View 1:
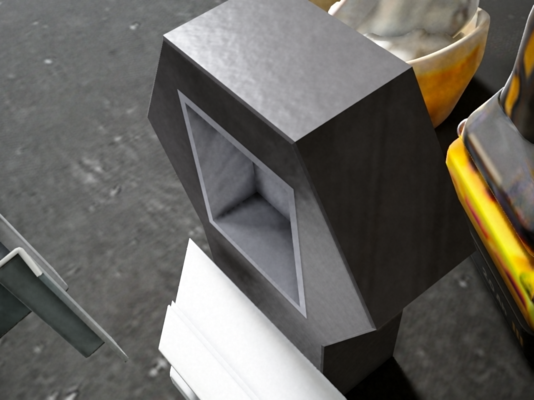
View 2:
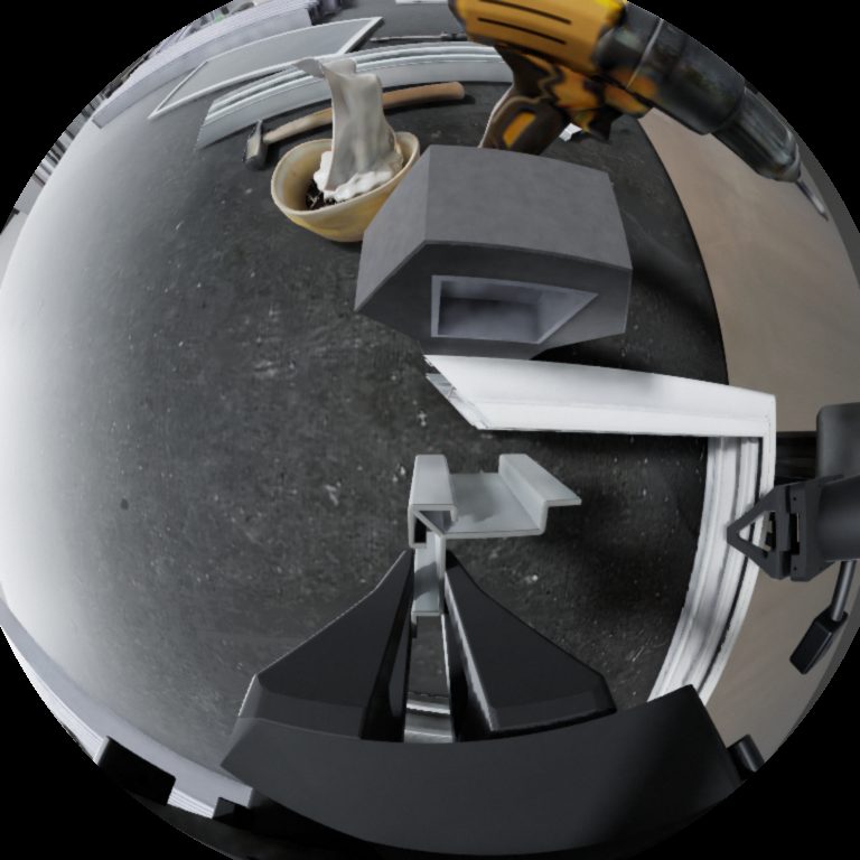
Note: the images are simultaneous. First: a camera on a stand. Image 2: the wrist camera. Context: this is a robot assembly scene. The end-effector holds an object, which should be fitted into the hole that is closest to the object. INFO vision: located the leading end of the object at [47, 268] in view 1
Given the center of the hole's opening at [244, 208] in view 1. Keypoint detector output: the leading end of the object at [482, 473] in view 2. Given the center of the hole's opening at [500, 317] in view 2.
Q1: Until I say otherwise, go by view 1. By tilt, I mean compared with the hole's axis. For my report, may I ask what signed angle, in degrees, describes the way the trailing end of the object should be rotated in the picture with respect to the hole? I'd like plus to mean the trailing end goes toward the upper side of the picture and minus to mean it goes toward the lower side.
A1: +8°

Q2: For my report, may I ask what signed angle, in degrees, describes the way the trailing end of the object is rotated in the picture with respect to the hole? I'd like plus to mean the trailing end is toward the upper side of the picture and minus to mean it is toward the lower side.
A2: -8°

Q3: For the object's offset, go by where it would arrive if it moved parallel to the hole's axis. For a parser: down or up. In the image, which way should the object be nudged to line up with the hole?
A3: down

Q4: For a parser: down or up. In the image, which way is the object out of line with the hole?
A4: up

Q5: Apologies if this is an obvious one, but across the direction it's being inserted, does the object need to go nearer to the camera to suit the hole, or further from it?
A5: further

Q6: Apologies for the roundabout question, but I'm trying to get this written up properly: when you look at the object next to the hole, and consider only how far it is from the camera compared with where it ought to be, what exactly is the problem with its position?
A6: It's too close to the camera

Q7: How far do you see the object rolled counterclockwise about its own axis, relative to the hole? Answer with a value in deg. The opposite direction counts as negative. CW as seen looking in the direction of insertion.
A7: -1

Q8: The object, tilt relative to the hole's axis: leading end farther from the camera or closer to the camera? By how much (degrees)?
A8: Closer, 6°

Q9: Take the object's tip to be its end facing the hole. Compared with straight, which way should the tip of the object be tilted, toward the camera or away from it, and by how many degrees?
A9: Away from the camera, 6°

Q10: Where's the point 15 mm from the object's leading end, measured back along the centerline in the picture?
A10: [5, 303]

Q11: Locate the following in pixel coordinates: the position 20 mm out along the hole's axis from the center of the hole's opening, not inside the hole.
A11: [195, 241]

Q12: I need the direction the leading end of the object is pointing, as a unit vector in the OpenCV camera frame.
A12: [0.73, -0.64, 0.23]

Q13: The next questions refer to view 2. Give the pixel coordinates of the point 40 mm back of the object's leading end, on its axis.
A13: [476, 570]

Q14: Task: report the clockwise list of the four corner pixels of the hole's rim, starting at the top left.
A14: [441, 280], [586, 296], [536, 341], [437, 334]

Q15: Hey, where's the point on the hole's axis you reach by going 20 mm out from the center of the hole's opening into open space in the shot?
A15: [500, 362]

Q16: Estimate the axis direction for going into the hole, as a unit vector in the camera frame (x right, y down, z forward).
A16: [0.04, -1.00, 0.02]

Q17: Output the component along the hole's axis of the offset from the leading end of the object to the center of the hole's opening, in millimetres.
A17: 63 mm

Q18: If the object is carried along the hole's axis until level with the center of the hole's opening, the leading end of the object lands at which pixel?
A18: [485, 299]

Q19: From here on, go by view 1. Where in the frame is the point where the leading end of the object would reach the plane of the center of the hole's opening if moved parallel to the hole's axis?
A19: [221, 159]
